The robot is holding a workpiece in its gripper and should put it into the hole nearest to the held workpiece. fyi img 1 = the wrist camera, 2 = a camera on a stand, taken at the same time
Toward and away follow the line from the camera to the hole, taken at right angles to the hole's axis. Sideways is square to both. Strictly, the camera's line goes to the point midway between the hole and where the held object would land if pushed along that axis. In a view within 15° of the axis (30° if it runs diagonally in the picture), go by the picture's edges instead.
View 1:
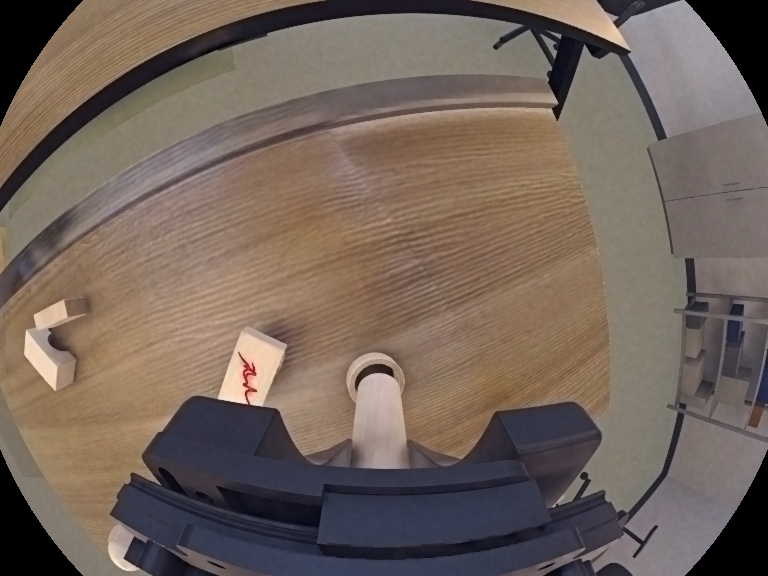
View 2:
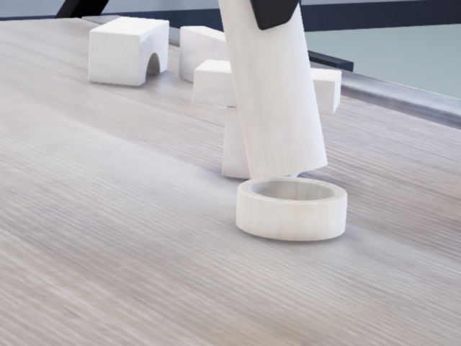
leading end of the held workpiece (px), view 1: (378, 391)
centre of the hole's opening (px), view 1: (377, 385)
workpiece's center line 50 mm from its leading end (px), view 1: (379, 439)
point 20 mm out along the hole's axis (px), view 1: (383, 395)
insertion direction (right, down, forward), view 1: [-0.22, -0.05, 0.97]
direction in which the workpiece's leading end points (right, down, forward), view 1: [-0.02, -0.23, 0.97]
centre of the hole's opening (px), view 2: (292, 188)
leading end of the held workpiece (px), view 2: (289, 171)
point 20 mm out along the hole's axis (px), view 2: (295, 138)
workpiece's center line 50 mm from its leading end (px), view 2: (265, 42)
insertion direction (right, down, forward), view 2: [-0.05, 0.97, 0.23]
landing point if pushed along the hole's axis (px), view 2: (288, 188)
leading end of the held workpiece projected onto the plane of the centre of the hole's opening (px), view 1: (376, 387)
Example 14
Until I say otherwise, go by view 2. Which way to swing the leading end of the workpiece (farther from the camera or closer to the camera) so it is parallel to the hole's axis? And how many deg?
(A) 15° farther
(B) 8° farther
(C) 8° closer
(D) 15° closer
B
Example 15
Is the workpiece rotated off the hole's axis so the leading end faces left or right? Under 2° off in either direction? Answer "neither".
right
